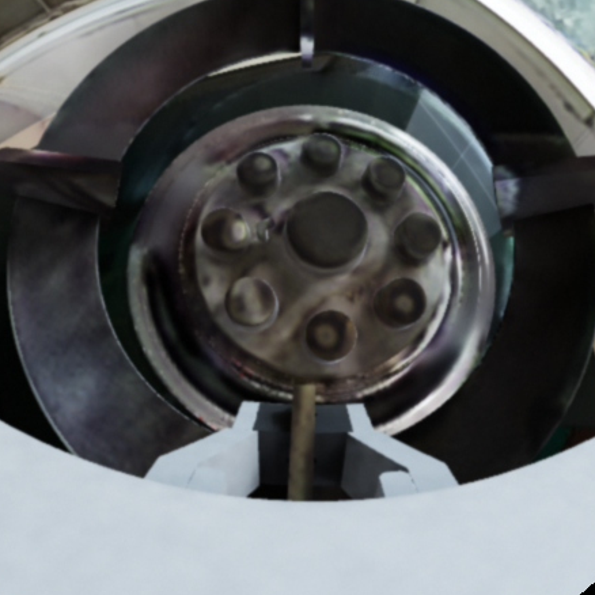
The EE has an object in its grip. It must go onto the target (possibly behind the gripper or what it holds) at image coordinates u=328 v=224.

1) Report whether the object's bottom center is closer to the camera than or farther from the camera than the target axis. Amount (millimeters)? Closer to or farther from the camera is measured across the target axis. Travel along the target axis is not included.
closer, 11 mm
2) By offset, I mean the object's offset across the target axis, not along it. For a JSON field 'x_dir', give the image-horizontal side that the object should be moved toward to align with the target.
right
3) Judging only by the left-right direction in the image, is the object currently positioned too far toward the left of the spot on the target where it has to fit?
Yes
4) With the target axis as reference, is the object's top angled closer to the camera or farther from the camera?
closer
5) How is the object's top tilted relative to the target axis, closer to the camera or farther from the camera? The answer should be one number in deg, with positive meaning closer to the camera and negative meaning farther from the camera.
8
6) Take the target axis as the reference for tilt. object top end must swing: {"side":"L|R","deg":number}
{"side":"R","deg":2}
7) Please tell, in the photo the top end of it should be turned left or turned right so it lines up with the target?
right
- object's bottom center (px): (306, 226)
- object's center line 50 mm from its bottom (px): (308, 169)
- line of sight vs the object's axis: 19°
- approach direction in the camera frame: [-0.02, 0.39, 0.92]
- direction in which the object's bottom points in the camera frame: [0.05, 0.28, 0.96]
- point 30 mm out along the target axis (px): (338, 191)
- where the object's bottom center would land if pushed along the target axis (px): (304, 240)
